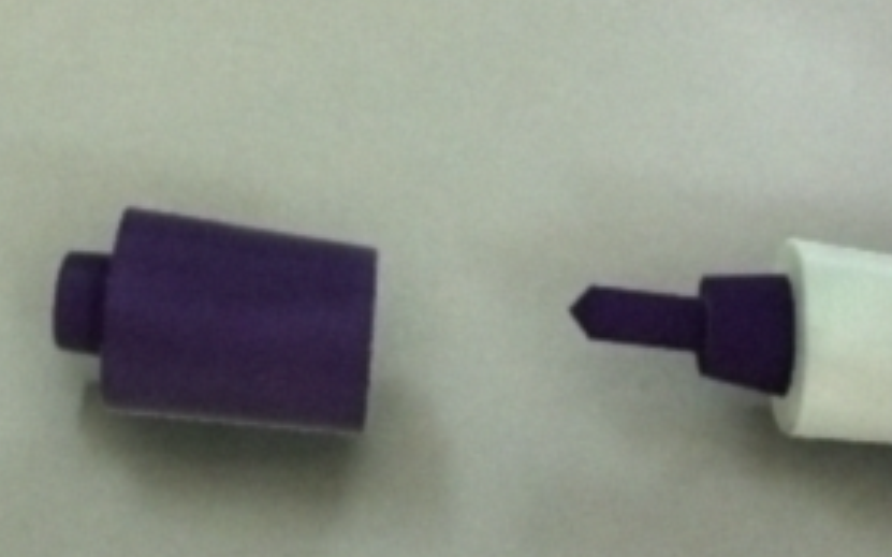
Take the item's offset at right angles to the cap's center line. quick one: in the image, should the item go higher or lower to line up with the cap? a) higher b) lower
b
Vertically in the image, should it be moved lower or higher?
Lower
